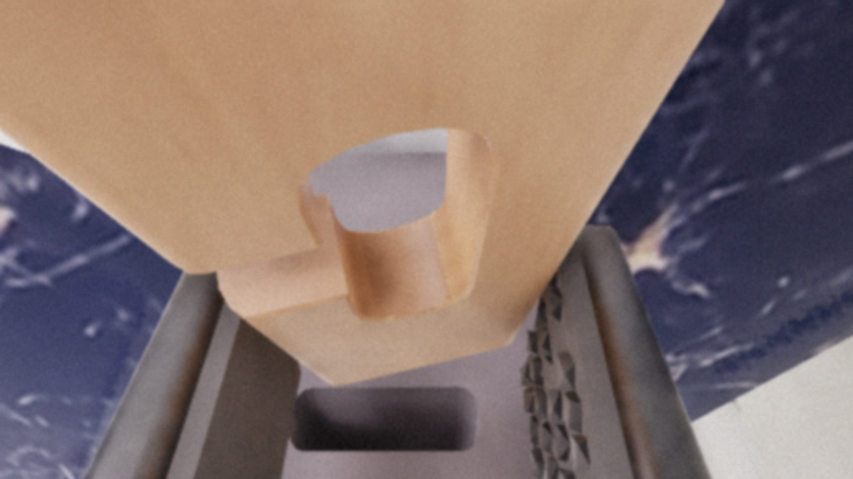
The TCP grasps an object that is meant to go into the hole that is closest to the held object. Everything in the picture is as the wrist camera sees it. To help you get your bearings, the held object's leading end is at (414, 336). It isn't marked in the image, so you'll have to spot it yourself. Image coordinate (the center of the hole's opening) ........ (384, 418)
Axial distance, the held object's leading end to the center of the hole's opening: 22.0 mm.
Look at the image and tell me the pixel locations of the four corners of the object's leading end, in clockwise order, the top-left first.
(310, 329), (504, 284), (521, 343), (321, 391)
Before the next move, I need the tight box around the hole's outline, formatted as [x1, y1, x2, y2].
[288, 387, 479, 451]
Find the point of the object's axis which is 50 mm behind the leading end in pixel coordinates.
(389, 165)
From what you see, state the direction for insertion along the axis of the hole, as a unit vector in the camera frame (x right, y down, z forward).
[0.02, 0.68, 0.74]
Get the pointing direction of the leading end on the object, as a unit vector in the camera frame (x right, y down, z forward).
[0.05, 0.28, 0.96]
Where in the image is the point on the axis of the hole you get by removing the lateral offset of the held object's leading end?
(376, 337)
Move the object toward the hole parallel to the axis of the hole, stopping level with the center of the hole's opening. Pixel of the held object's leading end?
(416, 417)
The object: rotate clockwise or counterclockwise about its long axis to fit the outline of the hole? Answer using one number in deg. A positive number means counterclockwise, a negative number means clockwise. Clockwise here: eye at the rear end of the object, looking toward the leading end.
-12.6
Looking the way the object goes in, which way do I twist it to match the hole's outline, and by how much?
Clockwise, 12.6°
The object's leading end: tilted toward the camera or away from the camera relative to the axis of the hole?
away
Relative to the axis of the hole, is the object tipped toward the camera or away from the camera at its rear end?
toward
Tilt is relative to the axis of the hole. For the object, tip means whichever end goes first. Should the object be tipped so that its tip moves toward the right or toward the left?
Its tip should move toward the left.
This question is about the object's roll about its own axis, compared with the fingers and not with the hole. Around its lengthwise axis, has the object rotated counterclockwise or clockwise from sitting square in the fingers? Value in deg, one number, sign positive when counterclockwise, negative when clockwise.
+14.1
